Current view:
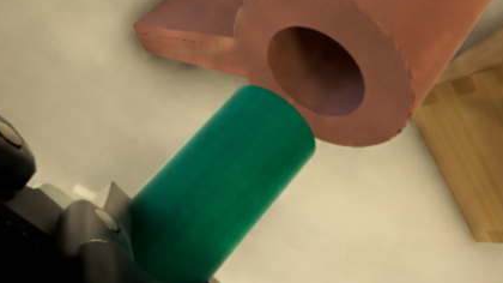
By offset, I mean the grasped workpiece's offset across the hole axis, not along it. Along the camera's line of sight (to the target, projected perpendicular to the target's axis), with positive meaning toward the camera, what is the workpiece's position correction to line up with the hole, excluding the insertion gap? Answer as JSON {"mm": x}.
{"mm": 5.1}
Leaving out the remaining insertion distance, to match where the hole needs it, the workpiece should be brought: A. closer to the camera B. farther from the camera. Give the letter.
A
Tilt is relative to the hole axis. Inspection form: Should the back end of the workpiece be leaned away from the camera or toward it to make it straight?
The back end should be leaned 4° toward the camera.
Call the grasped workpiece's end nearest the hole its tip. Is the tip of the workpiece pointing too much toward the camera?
Yes
